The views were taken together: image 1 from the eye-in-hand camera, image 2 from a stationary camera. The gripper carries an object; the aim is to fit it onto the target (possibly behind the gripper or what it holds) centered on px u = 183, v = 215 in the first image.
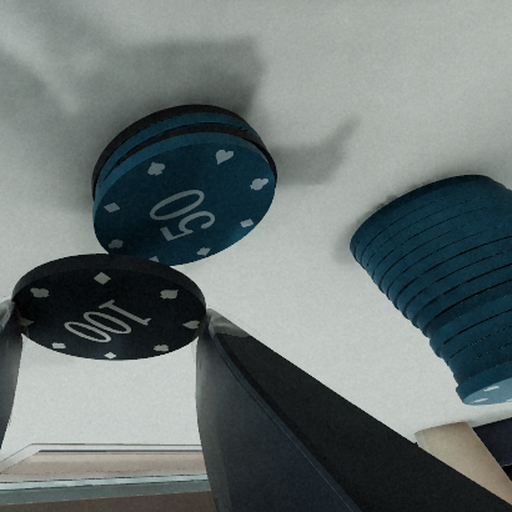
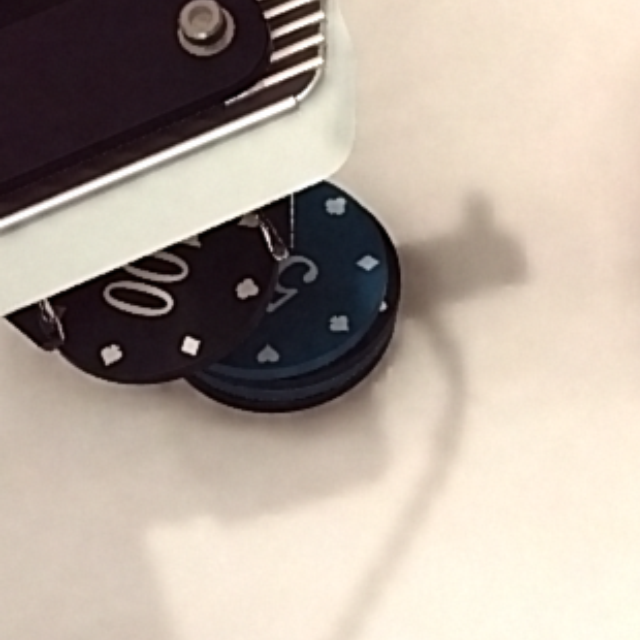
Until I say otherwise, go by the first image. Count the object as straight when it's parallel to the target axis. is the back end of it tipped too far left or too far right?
left
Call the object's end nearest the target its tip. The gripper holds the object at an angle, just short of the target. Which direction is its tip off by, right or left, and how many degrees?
Right, 10 degrees
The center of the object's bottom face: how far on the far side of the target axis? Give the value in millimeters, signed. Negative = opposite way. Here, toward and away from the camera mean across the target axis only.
2.2
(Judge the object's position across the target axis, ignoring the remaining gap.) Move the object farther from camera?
No
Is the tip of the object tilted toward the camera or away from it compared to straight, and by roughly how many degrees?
Away from the camera, 3°
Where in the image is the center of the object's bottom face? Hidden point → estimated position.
(107, 309)
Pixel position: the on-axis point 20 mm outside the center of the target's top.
(208, 296)
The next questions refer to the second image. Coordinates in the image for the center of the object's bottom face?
(157, 275)
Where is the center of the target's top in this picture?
(266, 267)
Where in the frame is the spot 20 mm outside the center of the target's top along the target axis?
(258, 197)
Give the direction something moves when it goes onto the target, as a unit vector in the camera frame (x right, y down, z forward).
[-0.04, 0.58, 0.81]
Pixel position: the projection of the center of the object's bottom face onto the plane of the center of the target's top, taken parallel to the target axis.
(166, 334)
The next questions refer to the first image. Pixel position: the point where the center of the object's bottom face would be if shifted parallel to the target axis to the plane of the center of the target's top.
(96, 243)
